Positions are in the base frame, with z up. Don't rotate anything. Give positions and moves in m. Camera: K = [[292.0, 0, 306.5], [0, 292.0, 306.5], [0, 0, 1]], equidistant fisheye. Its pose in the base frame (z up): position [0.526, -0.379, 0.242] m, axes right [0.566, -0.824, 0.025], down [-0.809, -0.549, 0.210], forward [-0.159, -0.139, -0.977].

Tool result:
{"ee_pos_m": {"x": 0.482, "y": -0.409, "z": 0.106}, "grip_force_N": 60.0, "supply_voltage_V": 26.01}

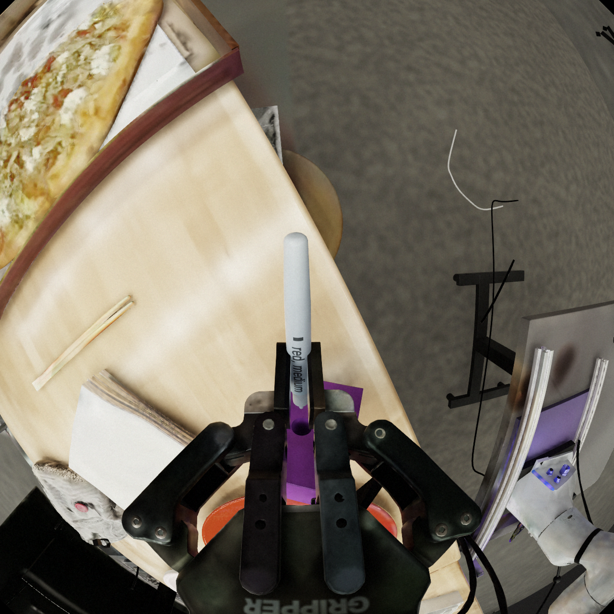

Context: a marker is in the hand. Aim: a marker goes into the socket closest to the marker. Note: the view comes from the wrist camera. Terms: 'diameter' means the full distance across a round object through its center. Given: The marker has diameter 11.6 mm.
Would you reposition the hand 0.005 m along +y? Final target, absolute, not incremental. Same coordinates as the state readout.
{"x": 0.482, "y": -0.404, "z": 0.106}
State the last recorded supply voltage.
26.01 V
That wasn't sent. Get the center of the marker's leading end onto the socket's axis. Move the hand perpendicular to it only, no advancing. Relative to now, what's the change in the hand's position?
{"x": 0.000, "y": 0.000, "z": 0.000}
